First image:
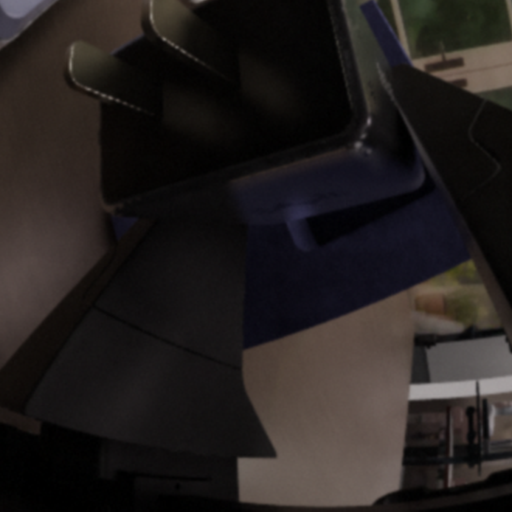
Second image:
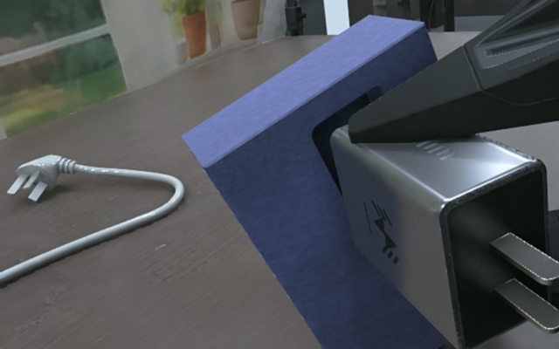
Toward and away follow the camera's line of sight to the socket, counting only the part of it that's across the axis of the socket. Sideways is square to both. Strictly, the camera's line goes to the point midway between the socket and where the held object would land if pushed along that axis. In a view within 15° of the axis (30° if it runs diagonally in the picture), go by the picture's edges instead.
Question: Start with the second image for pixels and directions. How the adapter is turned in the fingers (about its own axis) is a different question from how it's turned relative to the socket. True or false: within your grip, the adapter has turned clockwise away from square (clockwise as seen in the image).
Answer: True
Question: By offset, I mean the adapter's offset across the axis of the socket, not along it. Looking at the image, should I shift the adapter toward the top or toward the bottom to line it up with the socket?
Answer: Shift it toward the top of the image.
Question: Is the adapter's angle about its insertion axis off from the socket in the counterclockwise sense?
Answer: No.
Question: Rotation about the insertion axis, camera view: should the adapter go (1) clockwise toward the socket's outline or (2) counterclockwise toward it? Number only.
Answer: 2
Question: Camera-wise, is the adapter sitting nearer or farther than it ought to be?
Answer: nearer
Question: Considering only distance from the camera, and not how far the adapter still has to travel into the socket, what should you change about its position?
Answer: Move it farther from the camera
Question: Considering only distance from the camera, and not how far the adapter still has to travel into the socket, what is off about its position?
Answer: It is too close to the camera
